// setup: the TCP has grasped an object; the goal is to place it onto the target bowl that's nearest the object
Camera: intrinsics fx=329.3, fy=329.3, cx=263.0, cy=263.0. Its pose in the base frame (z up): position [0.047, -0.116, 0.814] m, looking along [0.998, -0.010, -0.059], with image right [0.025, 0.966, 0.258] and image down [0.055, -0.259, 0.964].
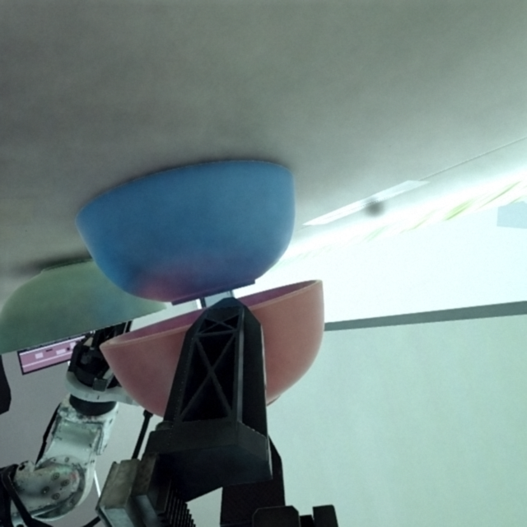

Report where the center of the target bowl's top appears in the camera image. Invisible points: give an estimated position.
(214, 294)

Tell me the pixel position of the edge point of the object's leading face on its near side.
(218, 316)

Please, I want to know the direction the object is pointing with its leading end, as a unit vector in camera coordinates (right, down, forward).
[-0.27, -0.96, 0.04]

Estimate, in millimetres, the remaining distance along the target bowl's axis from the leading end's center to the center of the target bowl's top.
8.2 mm

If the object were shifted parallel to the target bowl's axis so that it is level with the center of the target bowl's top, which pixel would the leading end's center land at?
(213, 295)

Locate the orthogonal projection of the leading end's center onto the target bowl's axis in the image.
(218, 307)

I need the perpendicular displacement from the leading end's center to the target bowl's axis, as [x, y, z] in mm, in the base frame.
[3.9, 0.4, 0.0]

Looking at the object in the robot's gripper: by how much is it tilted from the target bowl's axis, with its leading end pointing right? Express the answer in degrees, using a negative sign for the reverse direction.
-1

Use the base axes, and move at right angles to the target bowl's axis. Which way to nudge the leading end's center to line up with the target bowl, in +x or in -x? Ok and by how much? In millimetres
Can't tell exactly from this view: somewhere between 8.0 mm -x and 8.0 mm +x. I'd look again from closer, or from another side.

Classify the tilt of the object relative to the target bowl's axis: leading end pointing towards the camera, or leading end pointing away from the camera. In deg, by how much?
Towards, 1°

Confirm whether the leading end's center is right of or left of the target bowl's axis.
Left

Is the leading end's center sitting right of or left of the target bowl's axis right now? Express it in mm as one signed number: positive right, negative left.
-1.1
